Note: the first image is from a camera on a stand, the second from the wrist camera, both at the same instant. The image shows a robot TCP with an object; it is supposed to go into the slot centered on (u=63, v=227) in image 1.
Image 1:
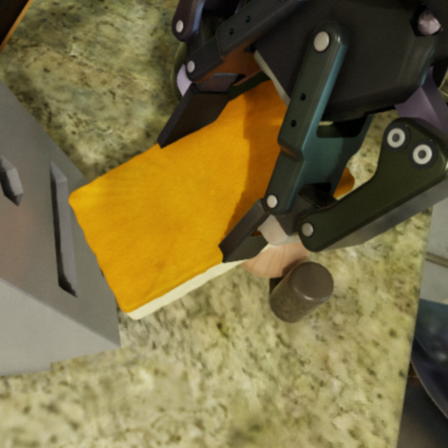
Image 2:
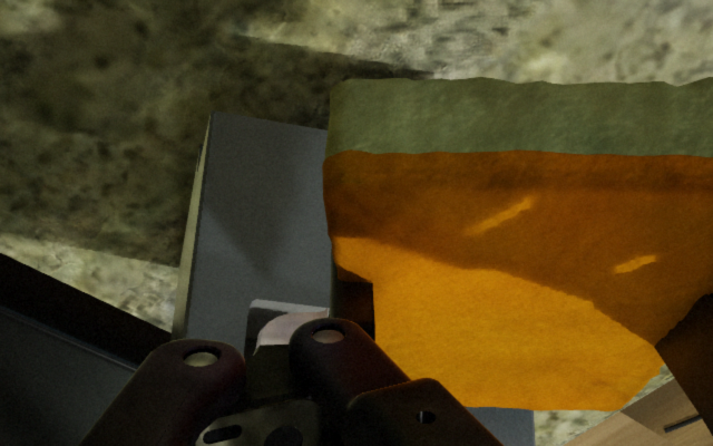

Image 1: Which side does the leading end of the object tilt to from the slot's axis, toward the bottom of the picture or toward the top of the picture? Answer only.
Down
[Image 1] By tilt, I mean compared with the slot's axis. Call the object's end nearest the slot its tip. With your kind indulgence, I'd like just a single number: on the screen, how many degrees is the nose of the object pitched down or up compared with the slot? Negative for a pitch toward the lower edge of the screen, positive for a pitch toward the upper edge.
-14°
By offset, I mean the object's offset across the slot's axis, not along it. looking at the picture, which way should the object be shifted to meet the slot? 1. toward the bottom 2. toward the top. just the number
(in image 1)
2
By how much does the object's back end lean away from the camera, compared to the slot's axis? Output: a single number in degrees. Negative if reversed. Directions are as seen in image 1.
11
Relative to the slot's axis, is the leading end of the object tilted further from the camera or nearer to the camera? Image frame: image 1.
Nearer
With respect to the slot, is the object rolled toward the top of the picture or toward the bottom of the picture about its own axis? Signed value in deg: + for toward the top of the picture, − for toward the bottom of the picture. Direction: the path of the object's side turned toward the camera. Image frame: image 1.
1
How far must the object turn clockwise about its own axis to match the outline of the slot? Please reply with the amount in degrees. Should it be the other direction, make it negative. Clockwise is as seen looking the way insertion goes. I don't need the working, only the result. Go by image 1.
-1
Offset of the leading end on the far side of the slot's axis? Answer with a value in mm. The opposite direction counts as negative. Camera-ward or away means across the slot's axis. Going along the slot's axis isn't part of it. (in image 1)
-19.5
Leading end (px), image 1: [97, 258]
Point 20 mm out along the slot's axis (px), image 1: [98, 217]
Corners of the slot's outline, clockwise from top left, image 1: [47, 157], [66, 177], [78, 299], [58, 286]
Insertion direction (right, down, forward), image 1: [-0.94, 0.24, 0.23]
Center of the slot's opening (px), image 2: [372, 351]
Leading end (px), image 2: [485, 374]
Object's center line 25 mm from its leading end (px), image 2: [495, 343]
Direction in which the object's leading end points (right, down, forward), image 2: [0.04, 0.47, 0.88]
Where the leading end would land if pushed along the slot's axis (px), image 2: [457, 390]
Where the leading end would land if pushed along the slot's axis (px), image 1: [59, 268]
